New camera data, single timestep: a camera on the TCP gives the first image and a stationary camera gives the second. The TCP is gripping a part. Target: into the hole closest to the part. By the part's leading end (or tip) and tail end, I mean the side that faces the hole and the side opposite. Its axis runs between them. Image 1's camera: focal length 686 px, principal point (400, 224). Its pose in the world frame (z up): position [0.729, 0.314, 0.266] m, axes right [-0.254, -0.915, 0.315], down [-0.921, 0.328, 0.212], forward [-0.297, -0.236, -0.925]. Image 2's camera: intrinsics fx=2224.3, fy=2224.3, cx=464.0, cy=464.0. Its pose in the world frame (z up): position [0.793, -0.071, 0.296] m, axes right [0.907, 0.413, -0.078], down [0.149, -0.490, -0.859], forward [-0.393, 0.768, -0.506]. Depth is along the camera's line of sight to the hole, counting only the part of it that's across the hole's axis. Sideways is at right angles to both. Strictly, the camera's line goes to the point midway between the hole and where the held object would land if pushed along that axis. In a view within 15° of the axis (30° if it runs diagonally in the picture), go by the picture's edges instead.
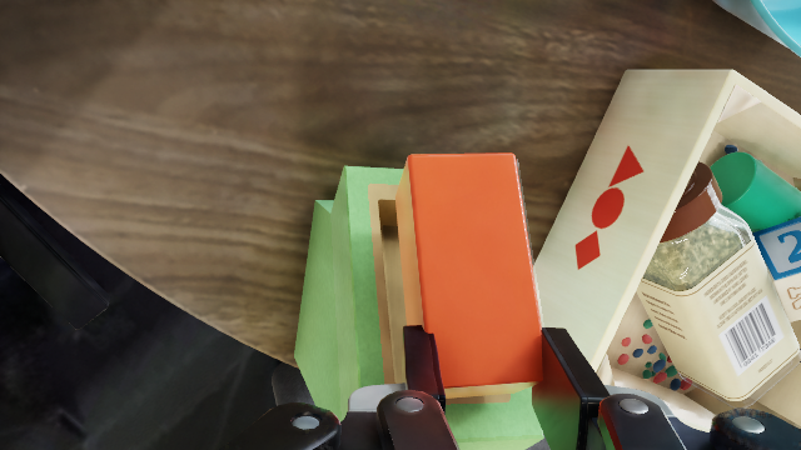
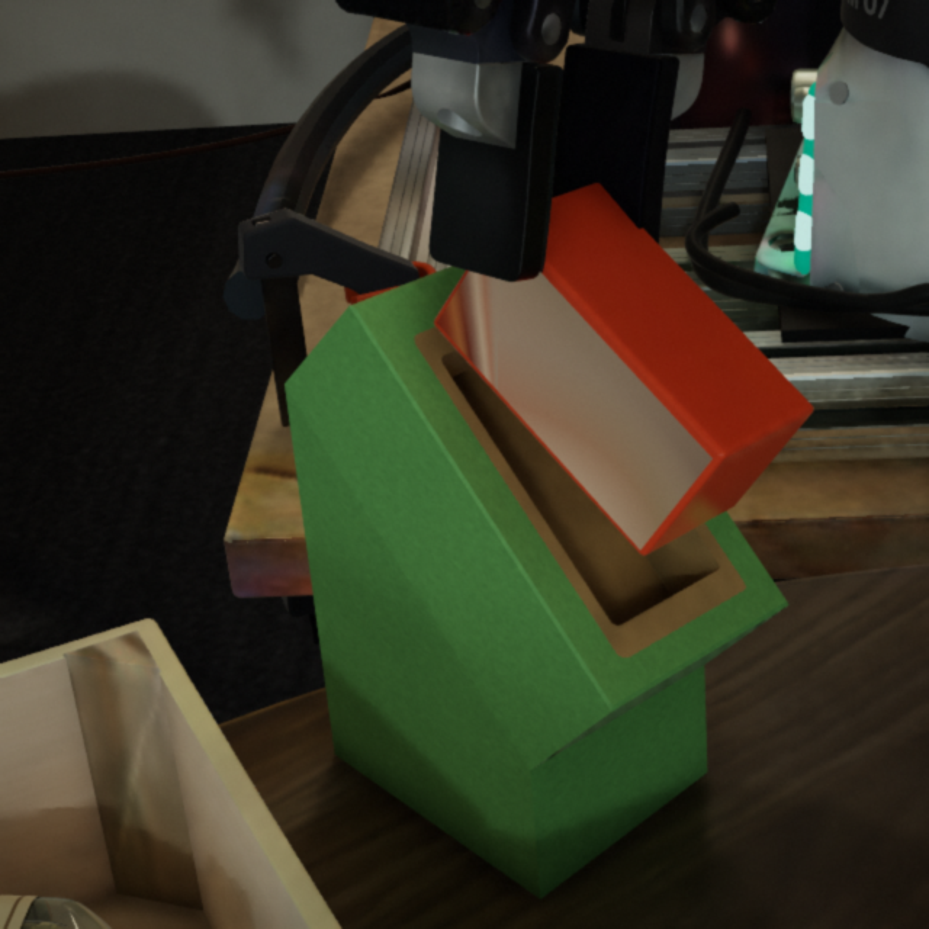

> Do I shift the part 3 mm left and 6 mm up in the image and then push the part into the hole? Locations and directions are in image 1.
No. Tilt the part's tail end 4 degrees right and 11 degrees up in the image, pivoting on its leading end. Then make that move, and push it straight in.
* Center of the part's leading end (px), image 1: (453, 290)
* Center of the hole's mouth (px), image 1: (434, 285)
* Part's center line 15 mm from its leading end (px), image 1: (465, 277)
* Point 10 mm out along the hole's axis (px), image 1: (444, 271)
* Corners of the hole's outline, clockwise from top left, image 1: (377, 199), (468, 203), (498, 382), (395, 384)
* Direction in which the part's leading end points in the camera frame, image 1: [-0.15, 0.33, 0.93]
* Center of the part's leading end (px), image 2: (582, 416)
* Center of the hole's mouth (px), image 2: (581, 463)
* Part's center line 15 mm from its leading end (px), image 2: (620, 363)
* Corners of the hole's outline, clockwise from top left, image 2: (438, 357), (550, 310), (721, 568), (615, 628)
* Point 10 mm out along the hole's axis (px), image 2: (608, 439)
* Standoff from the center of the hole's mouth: 10 mm
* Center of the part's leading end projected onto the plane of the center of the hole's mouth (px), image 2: (556, 440)
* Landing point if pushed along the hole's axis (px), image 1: (443, 304)
